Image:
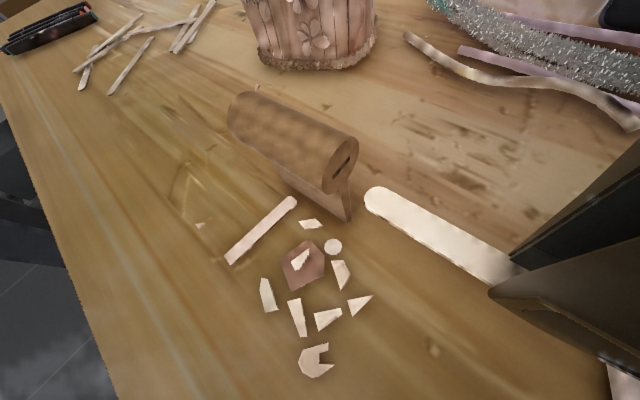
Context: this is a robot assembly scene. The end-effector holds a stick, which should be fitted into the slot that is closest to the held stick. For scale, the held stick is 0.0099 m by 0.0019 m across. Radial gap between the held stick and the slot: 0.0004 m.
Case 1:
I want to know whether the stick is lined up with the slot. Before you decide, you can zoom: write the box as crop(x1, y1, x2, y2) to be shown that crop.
crop(280, 90, 480, 290)
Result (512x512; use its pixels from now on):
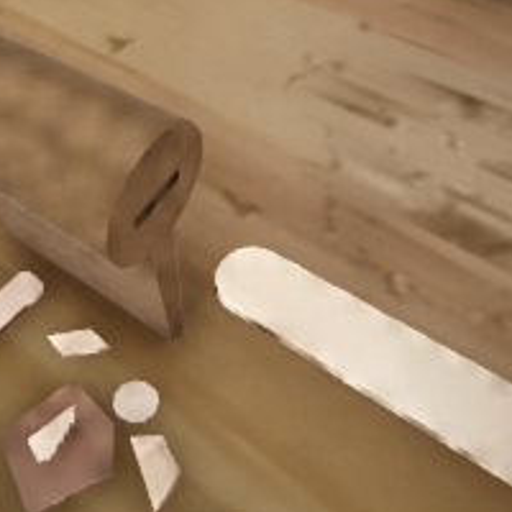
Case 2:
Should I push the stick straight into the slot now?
Not yet. Shift the stick 3.4 mm toward the top of the picture and 0.9 mm nearer to the camera. Then slide it straight in.
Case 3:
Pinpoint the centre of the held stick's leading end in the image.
(221, 263)
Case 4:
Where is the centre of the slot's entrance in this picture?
(157, 199)
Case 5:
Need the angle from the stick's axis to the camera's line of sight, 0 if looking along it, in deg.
75.1°
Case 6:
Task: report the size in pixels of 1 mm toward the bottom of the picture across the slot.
7.0
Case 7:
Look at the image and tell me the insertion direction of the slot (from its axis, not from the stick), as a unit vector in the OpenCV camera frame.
[-0.76, -0.50, 0.41]
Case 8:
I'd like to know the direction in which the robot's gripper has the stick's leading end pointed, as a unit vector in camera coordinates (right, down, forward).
[-0.76, -0.51, 0.41]
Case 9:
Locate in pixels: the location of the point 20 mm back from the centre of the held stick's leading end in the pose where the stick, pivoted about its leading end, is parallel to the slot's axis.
(360, 343)
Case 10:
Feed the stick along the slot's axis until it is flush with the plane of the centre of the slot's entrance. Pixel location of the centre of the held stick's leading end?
(147, 221)
